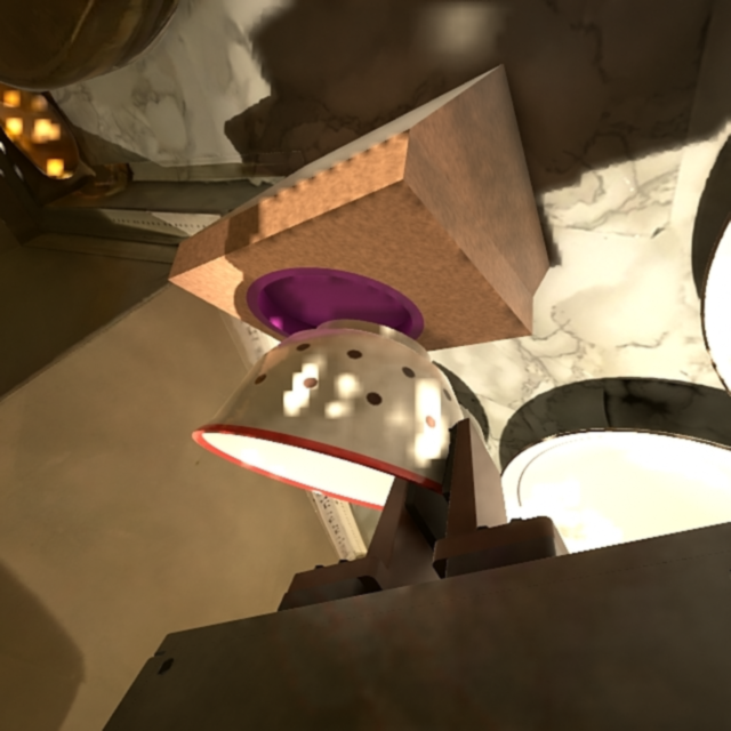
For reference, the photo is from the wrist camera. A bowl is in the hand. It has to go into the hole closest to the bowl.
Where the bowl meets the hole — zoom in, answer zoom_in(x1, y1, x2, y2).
zoom_in(200, 150, 600, 550)
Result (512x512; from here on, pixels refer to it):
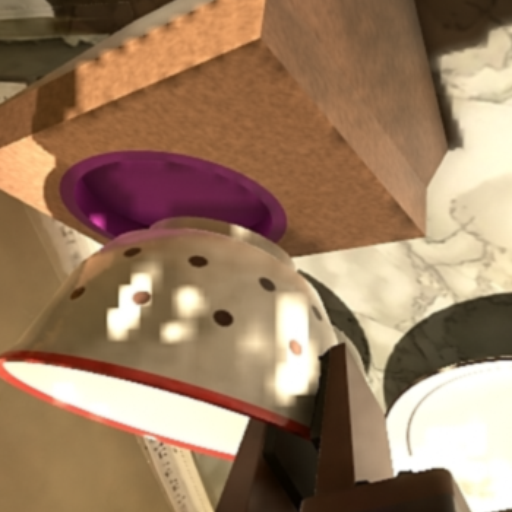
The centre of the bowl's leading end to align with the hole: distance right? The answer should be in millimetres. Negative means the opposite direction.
-19.6
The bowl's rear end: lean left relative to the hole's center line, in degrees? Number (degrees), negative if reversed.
7
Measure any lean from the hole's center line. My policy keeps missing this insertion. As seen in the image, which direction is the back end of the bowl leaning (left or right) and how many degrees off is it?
Left, 7 degrees
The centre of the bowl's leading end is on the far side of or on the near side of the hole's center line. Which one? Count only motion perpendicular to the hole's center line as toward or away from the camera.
near side
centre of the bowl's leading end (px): [220, 257]
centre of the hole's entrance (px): [173, 214]
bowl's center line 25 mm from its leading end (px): [201, 322]
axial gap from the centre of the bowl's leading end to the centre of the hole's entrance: 20.2 mm
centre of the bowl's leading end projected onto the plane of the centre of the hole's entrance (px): [228, 206]
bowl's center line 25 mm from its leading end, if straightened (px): [211, 325]
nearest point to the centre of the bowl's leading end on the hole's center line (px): [164, 263]
